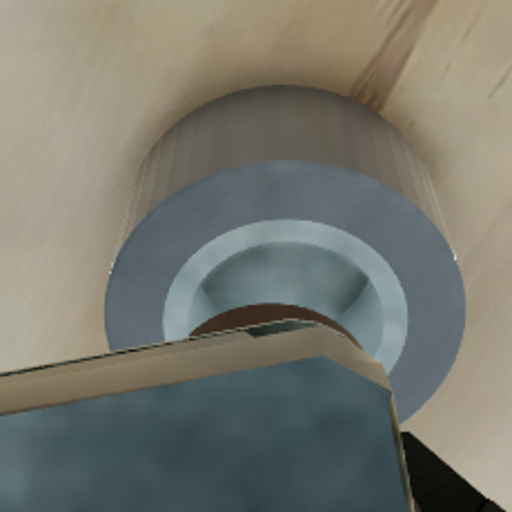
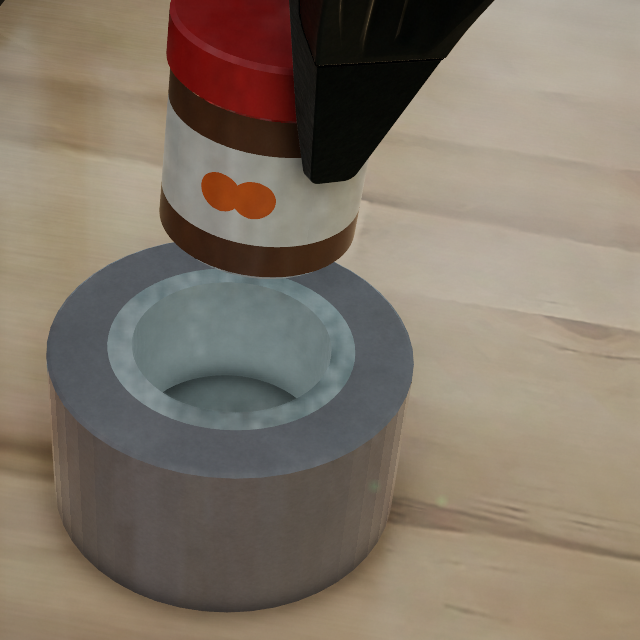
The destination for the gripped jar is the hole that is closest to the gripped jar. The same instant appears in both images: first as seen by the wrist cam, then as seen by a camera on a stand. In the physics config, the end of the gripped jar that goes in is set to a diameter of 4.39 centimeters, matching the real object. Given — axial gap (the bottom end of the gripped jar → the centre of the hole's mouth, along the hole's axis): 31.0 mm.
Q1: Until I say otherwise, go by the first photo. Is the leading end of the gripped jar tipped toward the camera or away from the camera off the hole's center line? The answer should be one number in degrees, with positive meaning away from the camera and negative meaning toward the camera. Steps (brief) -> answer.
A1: If it were straight, the gripped jar would be seen about 38° from end-on
It's seen about 35° from end-on
Its rear end leans 38 - 35 = 3° toward the camera, so its leading end points away from the camera
So: 3
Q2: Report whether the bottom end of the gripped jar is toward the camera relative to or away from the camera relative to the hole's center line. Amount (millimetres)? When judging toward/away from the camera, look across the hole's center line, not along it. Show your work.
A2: The first photo: leading end at (269, 389), hole at (286, 327)
The second photo: leading end at (256, 224), hole at (232, 343)
Let g be the gap along the axis, d the offset away from the first photo's camera, and s the offset to the right in the first photo
s ≈ -4.0 mm
In the first photo it looks 12.9 mm out along the axis: 0.57 g + 0.82 d + 0.01 s = 12.9
In the second photo it looks 27.1 mm out along the axis: 0.76 g - 0.2 d - 0.62 s = 27.1
Solving: g = 30.9 mm, d = -5.7 mm
So: 5.7 mm toward
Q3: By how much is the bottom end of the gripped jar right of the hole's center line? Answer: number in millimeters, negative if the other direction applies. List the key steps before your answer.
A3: Leading end at (269, 389), hole at (286, 327)
Gap along the axis ≈ 31.0 mm
Pushed straight in, it lands at (268, 307)
Its miss has a component of 16.7 px left
Scale that way ≈ 4.21 px/mm
Offset = 16.7 / 4.21 = 4.0 mm
So: -4.0
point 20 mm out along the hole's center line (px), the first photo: (287, 378)
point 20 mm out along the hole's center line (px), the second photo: (235, 276)
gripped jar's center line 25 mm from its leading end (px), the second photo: (269, 128)
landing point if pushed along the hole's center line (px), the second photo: (250, 329)
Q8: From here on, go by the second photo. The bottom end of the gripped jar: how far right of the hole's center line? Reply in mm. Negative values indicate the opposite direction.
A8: 4.1
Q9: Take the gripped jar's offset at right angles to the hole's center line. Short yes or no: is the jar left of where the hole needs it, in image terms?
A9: No
